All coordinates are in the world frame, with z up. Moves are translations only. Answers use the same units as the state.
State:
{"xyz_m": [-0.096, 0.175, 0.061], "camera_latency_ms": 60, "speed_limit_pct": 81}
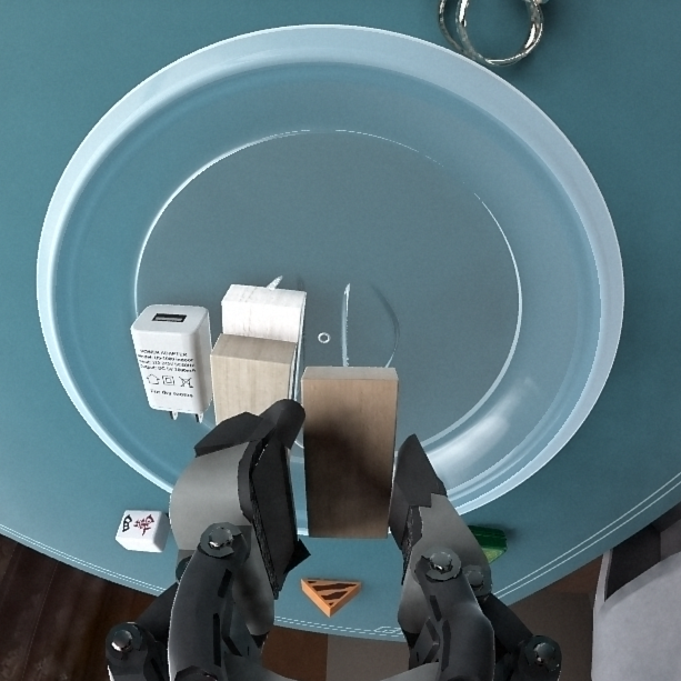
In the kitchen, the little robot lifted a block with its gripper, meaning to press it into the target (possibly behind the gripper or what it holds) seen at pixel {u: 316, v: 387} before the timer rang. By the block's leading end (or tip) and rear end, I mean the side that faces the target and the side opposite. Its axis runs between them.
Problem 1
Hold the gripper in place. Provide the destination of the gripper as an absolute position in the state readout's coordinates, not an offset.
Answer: [-0.096, 0.175, 0.061]
